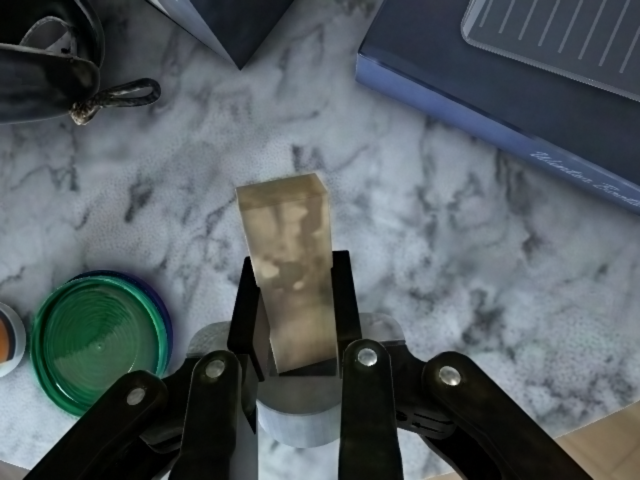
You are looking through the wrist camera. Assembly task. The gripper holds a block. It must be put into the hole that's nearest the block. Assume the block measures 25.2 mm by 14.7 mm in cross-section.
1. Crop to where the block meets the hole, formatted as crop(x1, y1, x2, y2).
crop(160, 100, 520, 460)
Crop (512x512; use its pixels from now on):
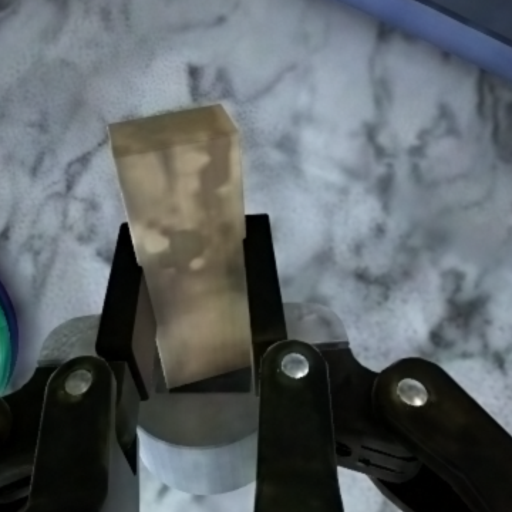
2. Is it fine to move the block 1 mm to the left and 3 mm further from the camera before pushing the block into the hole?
No. That move goes the wrong way. Tilt the block's rear end 5° further from the camera, pivoting on its leading end. Roll it 19° clockwise, as seen from its rear end. Shift the block 1 mm to the left and 3 mm nearer to the camera. Then guide it straight in.
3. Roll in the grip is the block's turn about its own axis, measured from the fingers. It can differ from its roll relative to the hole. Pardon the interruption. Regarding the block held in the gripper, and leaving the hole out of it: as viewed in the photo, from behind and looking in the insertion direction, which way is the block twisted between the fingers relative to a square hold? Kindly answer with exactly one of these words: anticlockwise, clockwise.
anticlockwise
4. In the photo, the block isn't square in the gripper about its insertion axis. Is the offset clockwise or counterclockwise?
Counterclockwise
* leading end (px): (205, 356)
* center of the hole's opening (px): (205, 369)
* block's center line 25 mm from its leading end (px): (196, 297)
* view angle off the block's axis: 37°
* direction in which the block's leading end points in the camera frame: [0.07, 0.81, 0.59]
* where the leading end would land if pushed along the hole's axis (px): (206, 361)
